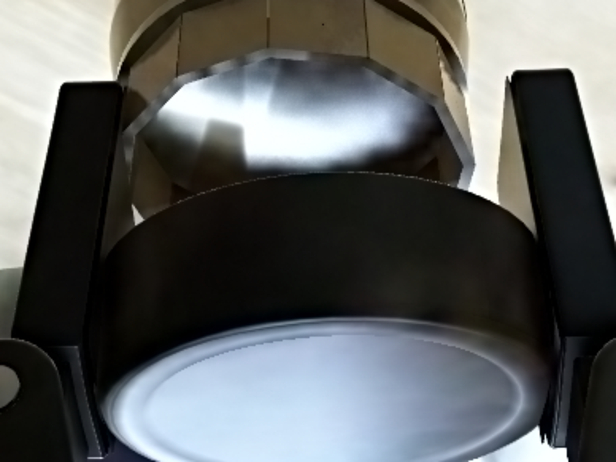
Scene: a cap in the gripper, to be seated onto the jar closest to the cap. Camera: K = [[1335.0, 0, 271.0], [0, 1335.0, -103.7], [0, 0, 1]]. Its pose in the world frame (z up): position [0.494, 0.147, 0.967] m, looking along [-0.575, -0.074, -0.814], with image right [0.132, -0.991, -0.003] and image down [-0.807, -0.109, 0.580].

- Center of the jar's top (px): [292, 183]
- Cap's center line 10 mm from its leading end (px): [327, 366]
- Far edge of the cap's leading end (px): [320, 369]
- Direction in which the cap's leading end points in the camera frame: [-0.03, -0.73, 0.68]

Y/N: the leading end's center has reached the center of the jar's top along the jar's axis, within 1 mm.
No
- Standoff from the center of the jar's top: 14 mm
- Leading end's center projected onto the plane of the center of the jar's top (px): [318, 183]

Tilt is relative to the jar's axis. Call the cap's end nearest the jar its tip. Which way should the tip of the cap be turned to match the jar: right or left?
Right

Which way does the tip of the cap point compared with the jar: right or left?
Left

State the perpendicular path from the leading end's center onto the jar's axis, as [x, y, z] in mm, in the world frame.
[-0.4, 3.0, 0.0]

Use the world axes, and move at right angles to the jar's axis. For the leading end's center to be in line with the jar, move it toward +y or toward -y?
+y

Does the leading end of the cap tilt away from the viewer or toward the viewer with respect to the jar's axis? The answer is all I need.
Toward

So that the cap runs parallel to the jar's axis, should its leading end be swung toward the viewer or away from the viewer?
Away

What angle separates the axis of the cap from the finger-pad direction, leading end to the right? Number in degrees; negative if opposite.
-2

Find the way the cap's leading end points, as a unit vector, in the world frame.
[0.20, 0.06, -0.98]

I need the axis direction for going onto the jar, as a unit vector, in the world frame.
[0.00, 0.00, -1.00]
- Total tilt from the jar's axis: 12°
